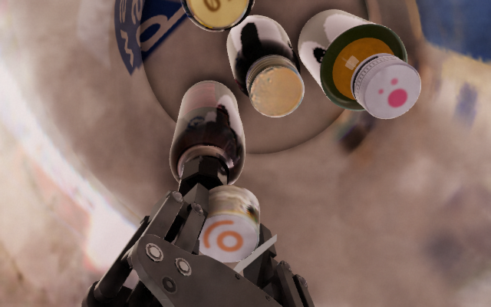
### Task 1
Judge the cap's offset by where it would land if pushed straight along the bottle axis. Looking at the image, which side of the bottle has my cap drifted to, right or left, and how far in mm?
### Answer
Right, 14 mm
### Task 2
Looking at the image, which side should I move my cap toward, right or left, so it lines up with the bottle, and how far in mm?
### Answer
Left, 14 mm
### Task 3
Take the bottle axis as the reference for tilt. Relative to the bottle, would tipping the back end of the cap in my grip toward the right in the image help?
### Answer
Yes
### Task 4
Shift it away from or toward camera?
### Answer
Toward
